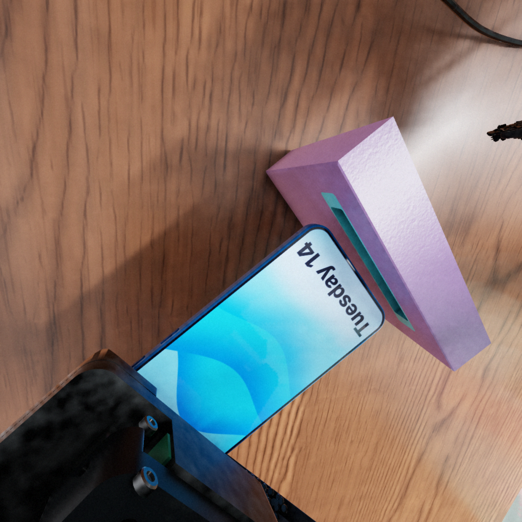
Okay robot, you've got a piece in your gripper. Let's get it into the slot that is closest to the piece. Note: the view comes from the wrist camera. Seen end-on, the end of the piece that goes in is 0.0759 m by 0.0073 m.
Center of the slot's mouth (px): (372,268)
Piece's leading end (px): (356,271)
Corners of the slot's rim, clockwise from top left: (330,206), (341,209), (408,321), (394,312)
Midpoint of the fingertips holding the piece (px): (165,421)
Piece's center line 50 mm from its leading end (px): (285,328)
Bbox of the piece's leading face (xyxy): [321, 223, 388, 315]
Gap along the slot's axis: 6.4 mm
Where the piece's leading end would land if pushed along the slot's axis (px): (365,263)

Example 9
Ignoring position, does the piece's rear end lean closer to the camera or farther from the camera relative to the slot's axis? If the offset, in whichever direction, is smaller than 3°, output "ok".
ok

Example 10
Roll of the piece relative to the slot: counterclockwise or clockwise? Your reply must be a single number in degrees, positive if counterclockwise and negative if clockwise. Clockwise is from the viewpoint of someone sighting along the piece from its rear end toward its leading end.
5

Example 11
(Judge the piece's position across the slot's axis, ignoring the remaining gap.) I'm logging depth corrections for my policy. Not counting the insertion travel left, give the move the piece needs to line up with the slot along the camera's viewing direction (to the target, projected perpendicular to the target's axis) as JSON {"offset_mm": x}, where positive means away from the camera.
{"offset_mm": -4.1}

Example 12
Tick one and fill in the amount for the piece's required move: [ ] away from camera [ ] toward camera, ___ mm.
Toward camera, 4.1 mm
